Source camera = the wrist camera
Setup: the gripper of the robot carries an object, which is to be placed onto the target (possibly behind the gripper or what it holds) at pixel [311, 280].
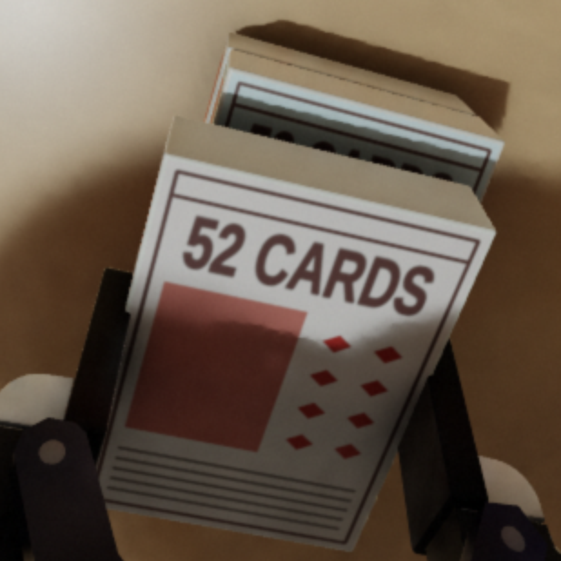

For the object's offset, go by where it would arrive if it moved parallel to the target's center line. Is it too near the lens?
No
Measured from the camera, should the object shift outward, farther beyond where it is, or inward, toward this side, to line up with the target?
Inward
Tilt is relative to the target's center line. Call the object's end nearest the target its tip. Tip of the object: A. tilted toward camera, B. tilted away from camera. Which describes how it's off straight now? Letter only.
A
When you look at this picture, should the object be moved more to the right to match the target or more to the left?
right
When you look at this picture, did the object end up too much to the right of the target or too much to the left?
left
